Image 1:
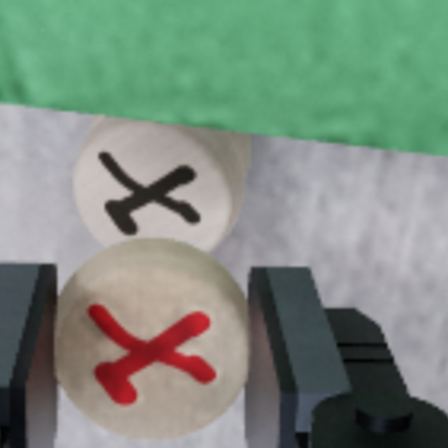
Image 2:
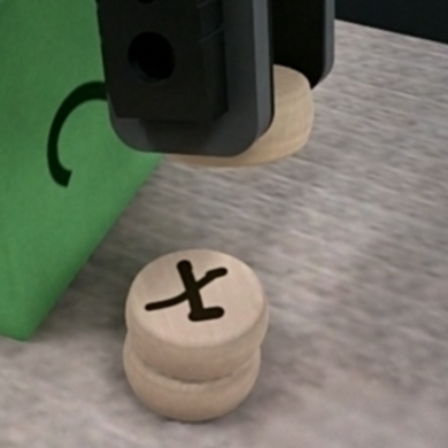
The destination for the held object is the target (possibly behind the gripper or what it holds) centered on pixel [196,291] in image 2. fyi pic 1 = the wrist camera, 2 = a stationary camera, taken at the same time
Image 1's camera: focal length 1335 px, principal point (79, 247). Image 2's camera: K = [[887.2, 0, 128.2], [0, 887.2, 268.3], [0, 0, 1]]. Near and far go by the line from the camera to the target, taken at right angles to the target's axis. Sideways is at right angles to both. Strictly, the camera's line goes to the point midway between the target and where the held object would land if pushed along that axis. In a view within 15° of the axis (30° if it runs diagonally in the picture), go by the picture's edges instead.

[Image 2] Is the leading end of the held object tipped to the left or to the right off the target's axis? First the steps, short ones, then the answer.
Leading end at (231, 144)
10 mm back along its center line: (230, 80)
If it were straight, that would be at (232, 88)
The difference has a component of 2.4 px to the left
At about 6.76 px/mm, that's 2.4 / 6.76 = 0.4 mm
Its back end leans asin(0.4 / 10) = 2° that way, so its leading end points to the right
Answer: right
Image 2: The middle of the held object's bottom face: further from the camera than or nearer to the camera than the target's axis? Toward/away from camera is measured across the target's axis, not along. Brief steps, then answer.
Image 2: leading end at (231, 144), target at (196, 291)
Image 1: leading end at (152, 321), target at (149, 199)
Let g be the gap along the axis, d the offset away from image 2's camera, and s the offset to the right in image 2
s ≈ 5.3 mm
In image 2 it looks 22.9 mm out along the axis: 0.71 g + 0.71 d - 0.02 s = 22.9
In image 1 it looks 12.9 mm out along the axis: 0.52 g - 0.64 d + 0.56 s = 12.9
Solving: g = 26.4 mm, d = 6.0 mm
Answer: further
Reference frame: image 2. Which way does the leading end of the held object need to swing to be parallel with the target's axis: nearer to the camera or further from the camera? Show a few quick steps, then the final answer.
If it were straight, the held object would be seen about 54° from end-on
It's seen about 71° from end-on
Its back end leans 71 - 54 = 17° further from the camera, so its leading end points nearer to the camera
Answer: further
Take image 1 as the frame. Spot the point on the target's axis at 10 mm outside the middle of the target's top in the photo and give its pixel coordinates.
(129, 232)
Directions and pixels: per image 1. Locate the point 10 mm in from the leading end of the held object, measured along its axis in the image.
(151, 357)
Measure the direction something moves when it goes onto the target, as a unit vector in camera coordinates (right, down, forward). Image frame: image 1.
[0.31, -0.48, 0.82]
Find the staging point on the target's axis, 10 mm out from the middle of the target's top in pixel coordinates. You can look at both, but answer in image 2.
(196, 248)
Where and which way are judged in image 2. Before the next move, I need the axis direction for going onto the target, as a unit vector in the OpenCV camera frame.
[0.06, 0.72, 0.69]
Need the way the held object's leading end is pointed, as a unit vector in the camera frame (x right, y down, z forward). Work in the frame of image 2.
[0.07, 0.89, 0.45]
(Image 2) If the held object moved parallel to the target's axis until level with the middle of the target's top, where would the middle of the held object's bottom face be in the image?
(227, 267)
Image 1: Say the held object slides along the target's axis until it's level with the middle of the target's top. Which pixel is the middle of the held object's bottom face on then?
(201, 222)
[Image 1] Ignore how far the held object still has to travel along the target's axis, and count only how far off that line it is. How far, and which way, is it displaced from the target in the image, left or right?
8.1 mm right
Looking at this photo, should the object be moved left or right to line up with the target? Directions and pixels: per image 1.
It should be moved left.
